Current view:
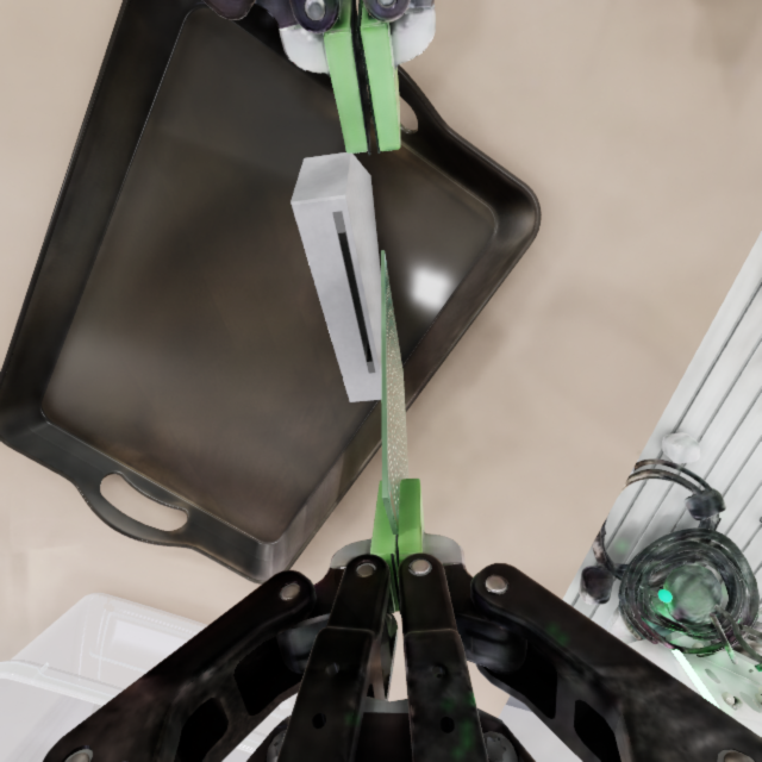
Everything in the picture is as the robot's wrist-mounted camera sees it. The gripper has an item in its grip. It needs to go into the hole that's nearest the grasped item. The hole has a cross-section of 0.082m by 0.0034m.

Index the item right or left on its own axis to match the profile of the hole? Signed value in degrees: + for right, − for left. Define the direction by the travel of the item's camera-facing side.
1

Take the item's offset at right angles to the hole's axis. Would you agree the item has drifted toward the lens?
No

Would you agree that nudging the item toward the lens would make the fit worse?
No

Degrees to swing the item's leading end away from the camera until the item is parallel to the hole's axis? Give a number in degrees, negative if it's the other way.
-1
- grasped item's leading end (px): x=393, y=319
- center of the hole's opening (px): x=357, y=306
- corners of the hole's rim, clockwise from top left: x=337, y=233, x=345, y=232, x=372, y=361, x=366, y=361
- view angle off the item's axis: 39°
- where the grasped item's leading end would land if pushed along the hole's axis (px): x=393, y=313
